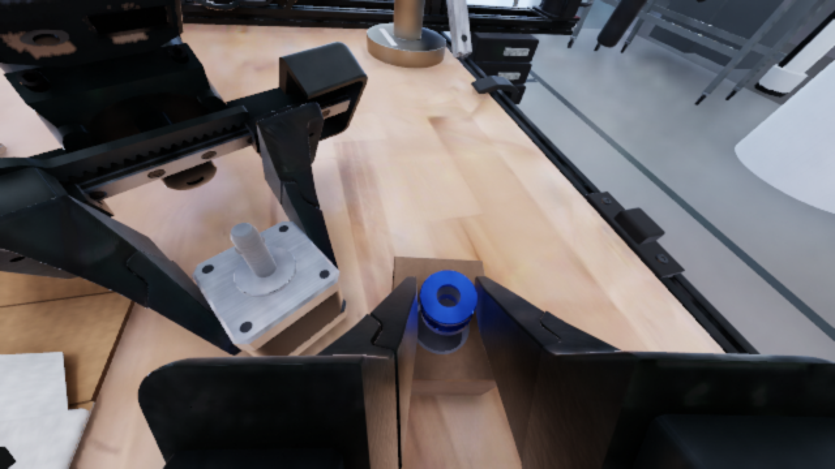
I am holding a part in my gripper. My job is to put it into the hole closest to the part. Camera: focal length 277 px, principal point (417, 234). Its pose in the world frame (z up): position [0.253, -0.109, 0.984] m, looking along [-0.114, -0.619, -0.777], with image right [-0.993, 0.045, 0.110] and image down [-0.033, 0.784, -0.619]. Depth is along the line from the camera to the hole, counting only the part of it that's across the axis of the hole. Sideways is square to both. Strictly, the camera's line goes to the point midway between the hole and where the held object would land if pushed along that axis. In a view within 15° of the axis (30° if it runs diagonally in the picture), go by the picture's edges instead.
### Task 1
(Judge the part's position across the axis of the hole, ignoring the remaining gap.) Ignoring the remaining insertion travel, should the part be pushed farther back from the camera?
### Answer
No.

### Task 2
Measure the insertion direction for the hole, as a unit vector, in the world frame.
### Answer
[0.00, 0.00, -1.00]
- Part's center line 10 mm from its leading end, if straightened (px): (451, 297)
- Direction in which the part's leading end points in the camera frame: [0.03, 0.57, 0.82]
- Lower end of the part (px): (446, 309)
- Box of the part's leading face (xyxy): [420, 285, 472, 335]

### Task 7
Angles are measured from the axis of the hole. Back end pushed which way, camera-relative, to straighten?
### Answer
Away from the camera.

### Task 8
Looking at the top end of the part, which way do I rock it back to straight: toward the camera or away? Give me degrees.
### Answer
Away from the camera, 7.4°

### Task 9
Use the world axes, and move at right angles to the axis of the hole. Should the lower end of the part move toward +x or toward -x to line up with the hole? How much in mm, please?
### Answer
1.3 mm +x
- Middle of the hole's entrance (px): (439, 322)
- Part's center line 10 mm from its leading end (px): (447, 299)
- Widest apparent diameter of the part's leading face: 52 px
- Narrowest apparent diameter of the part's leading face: 49 px
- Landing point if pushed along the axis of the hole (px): (442, 317)

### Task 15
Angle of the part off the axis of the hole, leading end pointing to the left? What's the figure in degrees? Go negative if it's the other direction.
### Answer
-5.4

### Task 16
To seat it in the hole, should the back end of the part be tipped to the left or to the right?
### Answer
right
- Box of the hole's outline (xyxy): [412, 297, 466, 351]

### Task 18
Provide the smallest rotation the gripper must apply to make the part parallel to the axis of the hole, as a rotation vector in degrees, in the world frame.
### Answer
[4, -8, 0]
